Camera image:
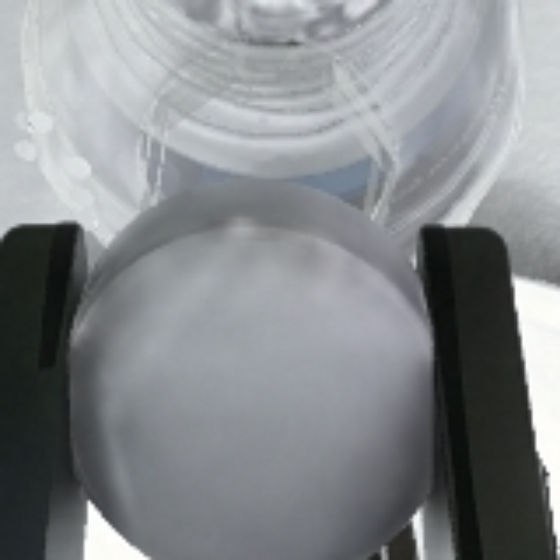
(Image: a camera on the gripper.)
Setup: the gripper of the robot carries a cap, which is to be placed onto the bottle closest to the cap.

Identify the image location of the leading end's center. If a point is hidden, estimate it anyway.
[254, 348]
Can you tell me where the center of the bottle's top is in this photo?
[264, 192]
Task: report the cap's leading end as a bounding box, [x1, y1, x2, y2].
[74, 173, 438, 517]
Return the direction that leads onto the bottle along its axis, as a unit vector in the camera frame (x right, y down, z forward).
[0.08, -0.18, 0.98]
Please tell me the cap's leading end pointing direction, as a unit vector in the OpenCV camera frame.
[0.07, -0.16, 0.98]
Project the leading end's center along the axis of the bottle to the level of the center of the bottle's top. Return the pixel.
[258, 262]
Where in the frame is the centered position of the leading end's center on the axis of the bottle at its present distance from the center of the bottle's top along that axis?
[261, 269]
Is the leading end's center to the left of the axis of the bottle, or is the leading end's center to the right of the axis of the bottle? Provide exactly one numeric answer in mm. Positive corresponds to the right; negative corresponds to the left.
0
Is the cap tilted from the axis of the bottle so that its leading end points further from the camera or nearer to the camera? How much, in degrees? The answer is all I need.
further, 1°
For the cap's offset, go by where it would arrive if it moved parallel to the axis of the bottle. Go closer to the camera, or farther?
Closer.
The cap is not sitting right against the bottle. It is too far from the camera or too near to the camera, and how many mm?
Too far from the camera, by 7 mm.
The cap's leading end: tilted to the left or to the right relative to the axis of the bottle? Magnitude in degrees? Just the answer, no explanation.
0°
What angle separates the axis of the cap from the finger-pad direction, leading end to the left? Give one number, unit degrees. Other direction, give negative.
0
